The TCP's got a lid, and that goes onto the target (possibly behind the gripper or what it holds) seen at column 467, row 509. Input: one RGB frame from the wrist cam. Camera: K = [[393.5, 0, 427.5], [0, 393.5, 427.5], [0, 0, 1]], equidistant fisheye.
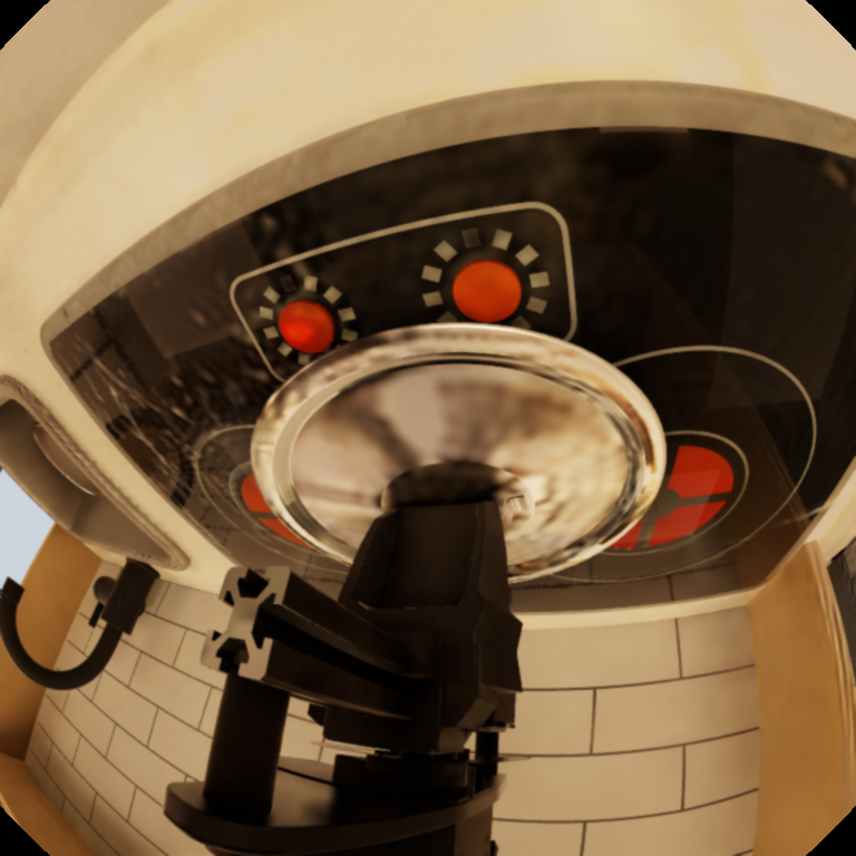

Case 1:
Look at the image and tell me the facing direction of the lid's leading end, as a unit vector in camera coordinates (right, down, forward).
[0.06, -0.71, 0.70]
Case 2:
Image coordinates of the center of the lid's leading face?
[458, 499]
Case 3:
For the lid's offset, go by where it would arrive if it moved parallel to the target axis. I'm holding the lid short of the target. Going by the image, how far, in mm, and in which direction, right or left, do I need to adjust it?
3 mm, right
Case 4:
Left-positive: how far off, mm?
3 mm
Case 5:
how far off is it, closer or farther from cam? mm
closer, 18 mm
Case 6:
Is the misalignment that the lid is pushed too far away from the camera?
No
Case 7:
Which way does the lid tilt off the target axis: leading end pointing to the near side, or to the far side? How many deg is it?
Near side, 1 deg
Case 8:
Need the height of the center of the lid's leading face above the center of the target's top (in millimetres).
9 mm
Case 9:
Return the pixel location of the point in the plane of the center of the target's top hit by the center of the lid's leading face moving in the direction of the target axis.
[462, 469]
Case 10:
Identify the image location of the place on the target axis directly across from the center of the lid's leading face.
[464, 537]
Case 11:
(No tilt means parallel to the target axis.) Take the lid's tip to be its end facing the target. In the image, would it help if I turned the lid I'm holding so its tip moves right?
Yes
